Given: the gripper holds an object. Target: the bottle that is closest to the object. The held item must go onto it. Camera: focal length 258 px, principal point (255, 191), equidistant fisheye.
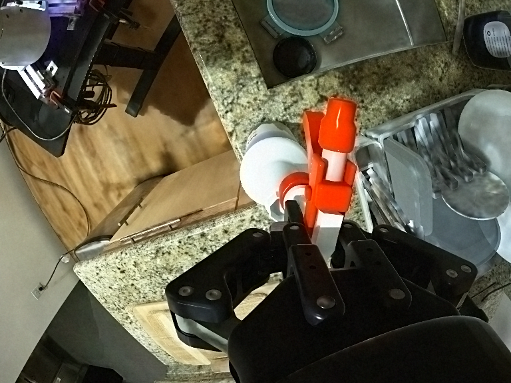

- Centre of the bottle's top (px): (283, 210)
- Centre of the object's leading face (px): (299, 191)
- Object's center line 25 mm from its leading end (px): (304, 206)
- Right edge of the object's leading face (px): (319, 185)
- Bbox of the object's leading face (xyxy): [278, 171, 319, 209]
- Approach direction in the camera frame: [0.01, -0.41, 0.91]
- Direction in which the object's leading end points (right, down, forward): [0.01, -0.42, 0.91]
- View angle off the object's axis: 26 deg
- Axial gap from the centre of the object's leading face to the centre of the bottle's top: 5 mm
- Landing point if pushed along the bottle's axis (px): (298, 188)

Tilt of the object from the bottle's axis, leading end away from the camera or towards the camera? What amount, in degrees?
1 deg towards

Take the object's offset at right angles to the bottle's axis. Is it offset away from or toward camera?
Toward
